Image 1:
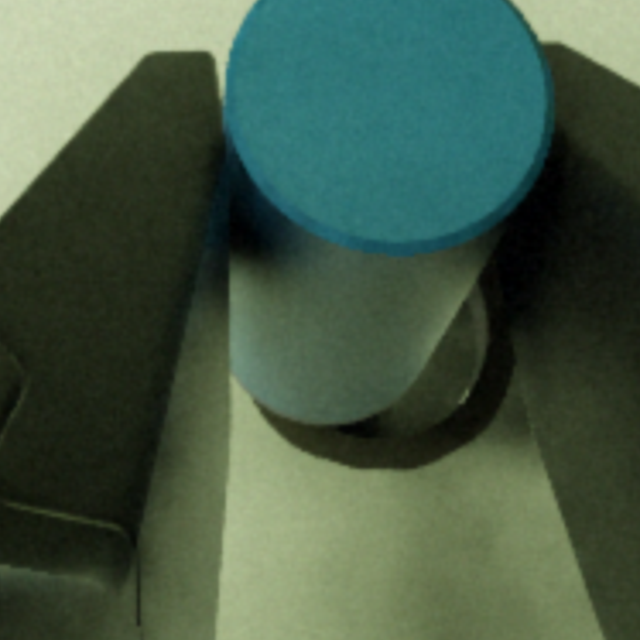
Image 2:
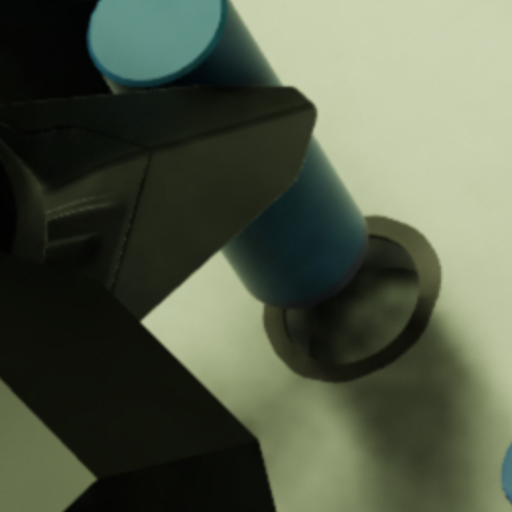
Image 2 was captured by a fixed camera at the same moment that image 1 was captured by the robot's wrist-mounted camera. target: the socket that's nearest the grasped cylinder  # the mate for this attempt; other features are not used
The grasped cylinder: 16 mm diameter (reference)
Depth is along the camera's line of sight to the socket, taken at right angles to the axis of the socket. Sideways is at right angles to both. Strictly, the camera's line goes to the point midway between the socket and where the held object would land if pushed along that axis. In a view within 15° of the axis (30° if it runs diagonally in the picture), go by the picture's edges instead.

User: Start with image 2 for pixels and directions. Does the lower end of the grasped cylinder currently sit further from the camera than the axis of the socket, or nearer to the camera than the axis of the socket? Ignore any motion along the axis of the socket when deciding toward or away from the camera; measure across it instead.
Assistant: Further
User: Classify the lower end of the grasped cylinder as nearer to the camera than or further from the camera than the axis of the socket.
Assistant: Further
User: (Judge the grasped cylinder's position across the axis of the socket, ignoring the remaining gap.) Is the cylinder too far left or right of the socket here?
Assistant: left
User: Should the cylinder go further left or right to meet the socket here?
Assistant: right
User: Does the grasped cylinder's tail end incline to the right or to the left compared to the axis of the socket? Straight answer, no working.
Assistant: Right
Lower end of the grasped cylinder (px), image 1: x=321, y=312
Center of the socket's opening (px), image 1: x=374, y=322
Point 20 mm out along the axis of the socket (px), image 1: x=394, y=274
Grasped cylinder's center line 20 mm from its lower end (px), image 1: x=342, y=242
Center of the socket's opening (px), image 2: x=350, y=298
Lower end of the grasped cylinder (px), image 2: x=303, y=250
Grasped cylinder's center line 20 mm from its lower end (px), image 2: x=245, y=160
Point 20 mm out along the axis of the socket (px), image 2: x=283, y=214
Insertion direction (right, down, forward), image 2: [0.35, 0.44, 0.82]
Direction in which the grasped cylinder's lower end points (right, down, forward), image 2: [0.29, 0.46, 0.84]
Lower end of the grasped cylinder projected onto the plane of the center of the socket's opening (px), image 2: x=327, y=280
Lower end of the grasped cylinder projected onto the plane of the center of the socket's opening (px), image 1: x=317, y=328
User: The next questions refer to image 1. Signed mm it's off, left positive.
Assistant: 4.3 mm
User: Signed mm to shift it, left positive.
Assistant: -4.3 mm
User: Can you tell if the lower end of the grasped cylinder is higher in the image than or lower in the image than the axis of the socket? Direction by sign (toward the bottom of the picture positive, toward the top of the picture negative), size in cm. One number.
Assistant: 0.04
